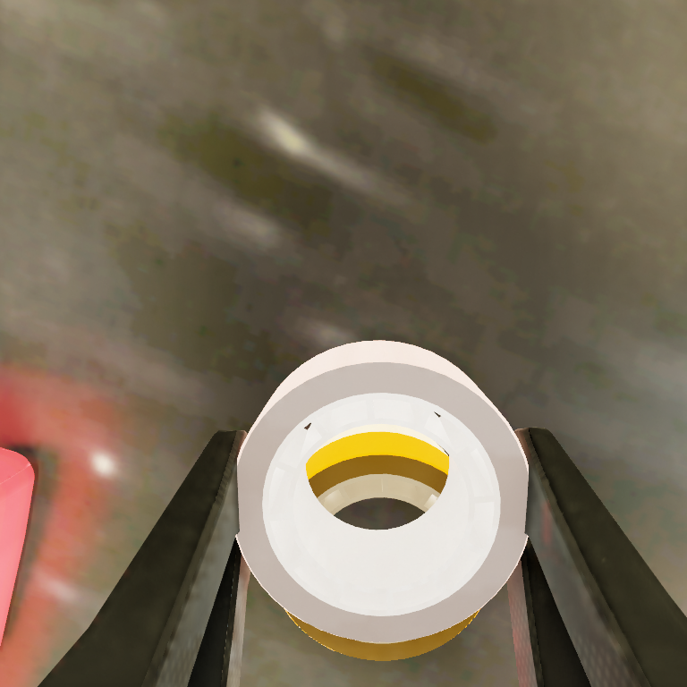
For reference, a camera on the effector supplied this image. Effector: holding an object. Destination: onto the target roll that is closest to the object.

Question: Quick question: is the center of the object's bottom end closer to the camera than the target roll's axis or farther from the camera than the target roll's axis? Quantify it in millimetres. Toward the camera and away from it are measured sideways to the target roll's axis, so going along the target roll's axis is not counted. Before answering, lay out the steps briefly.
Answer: Leading end at (377, 463), target roll at (381, 561)
Gap along the axis ≈ 2.3 mm
Pushed straight on, it lands at (376, 458)
Its miss has a component of 103.1 px closer to the camera
Scale that way ≈ 5.1 px/mm
Offset = 103.1 / 5.1 = 20.2 mm
Final answer: closer, 20.2 mm
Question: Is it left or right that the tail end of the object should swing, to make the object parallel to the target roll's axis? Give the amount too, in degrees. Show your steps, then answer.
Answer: Leading end at (377, 463)
10 mm back along its center line: (378, 487)
If it were straight, that would be at (379, 487)
The difference has a component of 0.1 px left
At about 6.34 px/mm, that's 0.1 / 6.34 = 0.0 mm
Its tail end leans asin(0.0 / 10) = 0° that way
Final answer: 0°
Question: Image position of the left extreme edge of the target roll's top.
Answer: (267, 567)
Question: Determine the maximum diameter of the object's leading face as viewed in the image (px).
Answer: 250 px
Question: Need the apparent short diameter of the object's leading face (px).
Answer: 236 px
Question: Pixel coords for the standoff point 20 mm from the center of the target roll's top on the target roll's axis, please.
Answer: (386, 636)
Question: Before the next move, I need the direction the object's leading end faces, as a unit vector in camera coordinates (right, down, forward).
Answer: [0.03, -0.16, 0.99]
